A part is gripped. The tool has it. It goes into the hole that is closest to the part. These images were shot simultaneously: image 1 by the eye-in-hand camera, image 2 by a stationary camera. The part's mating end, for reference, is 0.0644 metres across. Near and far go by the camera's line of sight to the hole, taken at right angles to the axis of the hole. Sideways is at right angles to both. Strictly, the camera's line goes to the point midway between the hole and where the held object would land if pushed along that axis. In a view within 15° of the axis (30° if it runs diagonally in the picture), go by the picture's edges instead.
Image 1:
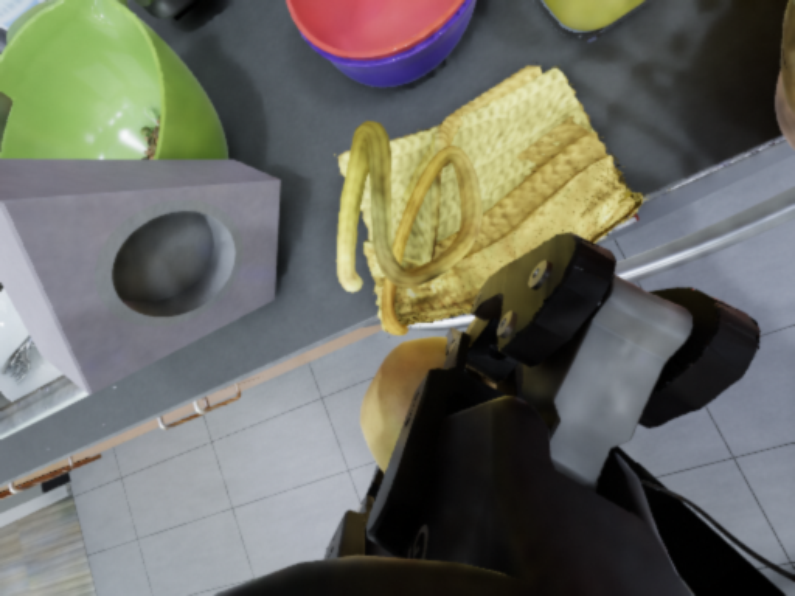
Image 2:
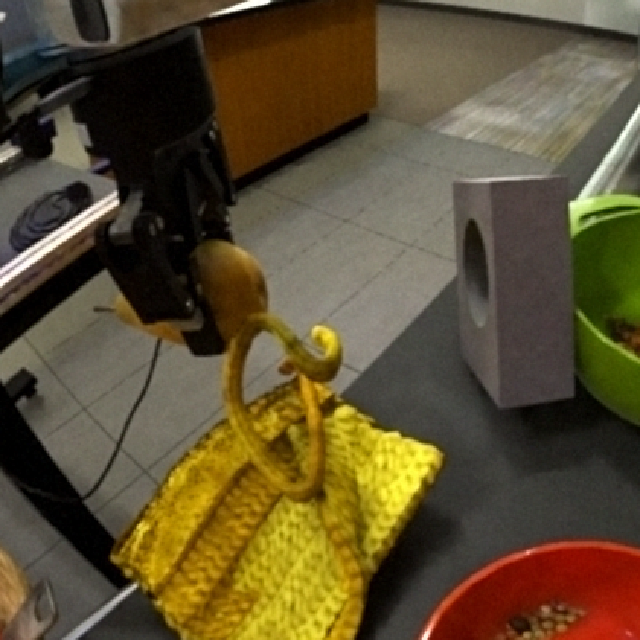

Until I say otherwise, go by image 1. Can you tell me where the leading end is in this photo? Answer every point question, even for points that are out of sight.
[374, 377]

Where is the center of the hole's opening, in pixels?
[184, 266]

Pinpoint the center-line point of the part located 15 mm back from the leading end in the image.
[401, 392]

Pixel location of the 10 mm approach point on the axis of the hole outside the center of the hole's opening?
[196, 273]

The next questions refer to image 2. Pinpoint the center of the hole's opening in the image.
[475, 272]

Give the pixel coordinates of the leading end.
[262, 289]

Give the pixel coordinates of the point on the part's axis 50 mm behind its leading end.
[186, 300]

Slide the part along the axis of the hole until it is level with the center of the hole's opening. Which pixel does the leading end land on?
[474, 275]

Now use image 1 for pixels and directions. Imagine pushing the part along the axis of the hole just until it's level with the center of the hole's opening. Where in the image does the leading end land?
[188, 268]

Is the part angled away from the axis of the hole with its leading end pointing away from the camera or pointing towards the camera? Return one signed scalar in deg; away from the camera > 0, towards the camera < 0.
-8

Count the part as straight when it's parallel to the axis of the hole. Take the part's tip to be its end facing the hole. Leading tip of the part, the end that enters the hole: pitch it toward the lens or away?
Away

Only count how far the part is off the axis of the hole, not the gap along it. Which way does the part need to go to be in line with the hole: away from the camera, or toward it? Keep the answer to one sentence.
It needs to go toward the camera.

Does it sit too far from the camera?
Yes.
